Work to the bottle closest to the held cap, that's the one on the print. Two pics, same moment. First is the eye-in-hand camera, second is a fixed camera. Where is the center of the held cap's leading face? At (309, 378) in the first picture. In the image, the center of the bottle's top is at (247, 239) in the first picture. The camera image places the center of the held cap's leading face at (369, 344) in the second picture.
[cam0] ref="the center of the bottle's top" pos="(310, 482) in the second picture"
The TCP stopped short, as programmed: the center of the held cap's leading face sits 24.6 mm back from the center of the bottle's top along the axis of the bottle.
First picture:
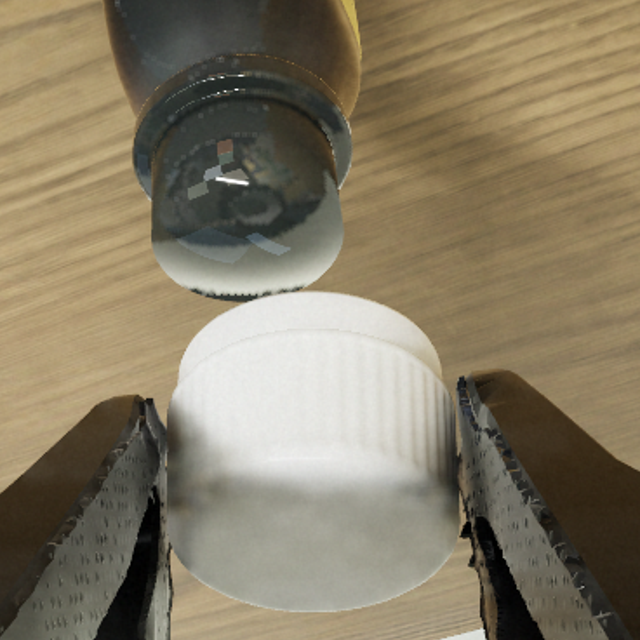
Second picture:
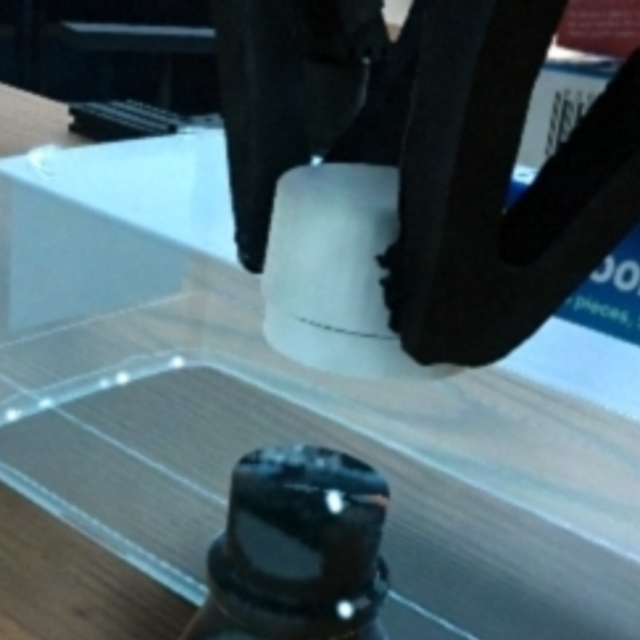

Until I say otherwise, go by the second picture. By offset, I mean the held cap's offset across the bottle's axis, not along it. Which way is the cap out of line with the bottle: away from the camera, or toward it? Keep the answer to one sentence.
It is out of line toward the camera.

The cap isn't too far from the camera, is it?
No, it isn't.

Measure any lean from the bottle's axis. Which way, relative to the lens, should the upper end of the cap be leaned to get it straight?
Toward the lens
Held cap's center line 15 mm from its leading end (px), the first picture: (312, 491)
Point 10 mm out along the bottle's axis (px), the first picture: (251, 298)
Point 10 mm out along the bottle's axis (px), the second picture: (319, 423)
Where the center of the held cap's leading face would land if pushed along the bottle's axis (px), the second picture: (344, 499)
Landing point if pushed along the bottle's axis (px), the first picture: (294, 221)

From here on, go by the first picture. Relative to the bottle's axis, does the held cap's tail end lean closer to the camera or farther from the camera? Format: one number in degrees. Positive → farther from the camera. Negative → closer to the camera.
-1
